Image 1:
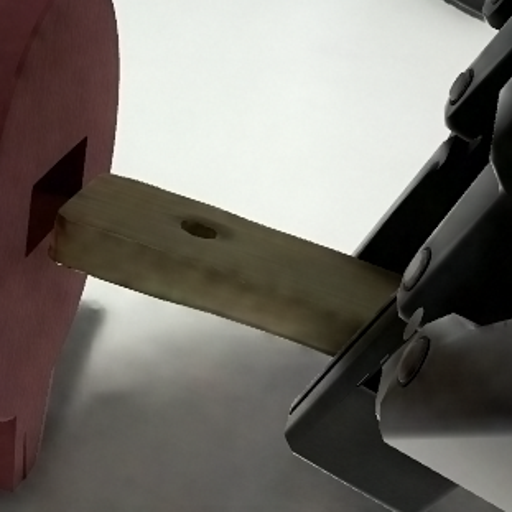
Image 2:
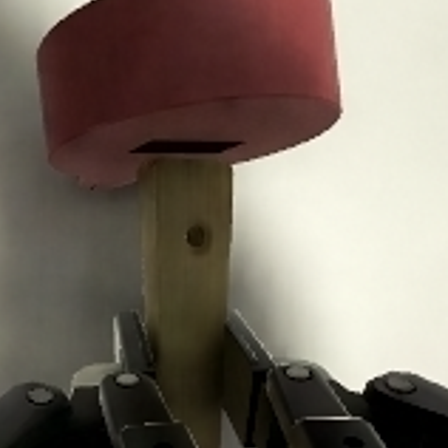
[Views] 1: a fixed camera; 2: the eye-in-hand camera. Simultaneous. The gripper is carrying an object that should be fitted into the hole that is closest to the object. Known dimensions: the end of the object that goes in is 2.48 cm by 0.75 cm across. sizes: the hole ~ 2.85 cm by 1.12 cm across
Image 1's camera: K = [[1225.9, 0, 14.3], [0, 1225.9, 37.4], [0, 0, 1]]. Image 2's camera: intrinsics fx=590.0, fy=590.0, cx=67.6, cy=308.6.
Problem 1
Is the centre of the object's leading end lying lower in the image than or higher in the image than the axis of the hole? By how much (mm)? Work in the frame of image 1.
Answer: lower, 2 mm
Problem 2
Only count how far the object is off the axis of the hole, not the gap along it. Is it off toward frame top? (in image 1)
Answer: No
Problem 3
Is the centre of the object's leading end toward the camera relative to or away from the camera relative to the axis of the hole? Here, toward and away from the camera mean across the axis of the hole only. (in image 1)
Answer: away
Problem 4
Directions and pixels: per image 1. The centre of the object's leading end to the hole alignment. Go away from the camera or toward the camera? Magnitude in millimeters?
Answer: toward, 2 mm
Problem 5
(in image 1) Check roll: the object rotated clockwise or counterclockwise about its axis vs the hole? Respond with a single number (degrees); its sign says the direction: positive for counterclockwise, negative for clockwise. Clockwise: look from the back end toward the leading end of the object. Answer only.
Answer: -1
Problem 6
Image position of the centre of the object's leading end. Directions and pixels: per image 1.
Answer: [73, 211]
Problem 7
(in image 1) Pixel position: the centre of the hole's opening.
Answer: [58, 192]
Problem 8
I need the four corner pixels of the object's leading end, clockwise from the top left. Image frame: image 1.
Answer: [52, 212], [100, 168], [91, 210], [42, 259]
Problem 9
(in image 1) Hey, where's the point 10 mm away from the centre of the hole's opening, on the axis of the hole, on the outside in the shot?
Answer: [121, 205]
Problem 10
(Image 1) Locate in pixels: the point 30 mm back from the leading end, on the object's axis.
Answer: [263, 273]
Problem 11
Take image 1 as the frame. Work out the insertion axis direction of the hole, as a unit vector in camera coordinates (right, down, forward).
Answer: [-0.94, -0.16, 0.31]
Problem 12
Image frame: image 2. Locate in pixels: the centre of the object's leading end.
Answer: [185, 159]
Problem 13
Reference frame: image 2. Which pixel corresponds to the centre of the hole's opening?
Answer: [187, 147]
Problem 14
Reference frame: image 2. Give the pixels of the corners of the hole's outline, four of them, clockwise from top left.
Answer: [126, 153], [150, 140], [248, 141], [219, 153]
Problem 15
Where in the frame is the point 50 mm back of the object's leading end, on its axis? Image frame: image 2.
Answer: [189, 356]
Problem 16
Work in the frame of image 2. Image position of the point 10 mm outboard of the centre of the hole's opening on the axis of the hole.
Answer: [192, 187]
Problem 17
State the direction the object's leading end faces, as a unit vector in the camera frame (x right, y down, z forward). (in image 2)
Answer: [-0.04, -0.99, -0.10]
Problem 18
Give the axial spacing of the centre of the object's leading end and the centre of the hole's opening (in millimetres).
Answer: 2 mm
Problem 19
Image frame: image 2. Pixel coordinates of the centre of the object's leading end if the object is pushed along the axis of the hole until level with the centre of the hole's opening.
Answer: [184, 150]
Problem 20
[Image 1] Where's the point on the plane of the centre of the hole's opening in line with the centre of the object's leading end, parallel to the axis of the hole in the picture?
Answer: [58, 208]
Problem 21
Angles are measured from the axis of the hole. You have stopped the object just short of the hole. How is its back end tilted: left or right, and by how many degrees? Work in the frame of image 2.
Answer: Left, 5°
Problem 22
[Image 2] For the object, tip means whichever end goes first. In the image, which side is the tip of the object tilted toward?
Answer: Right
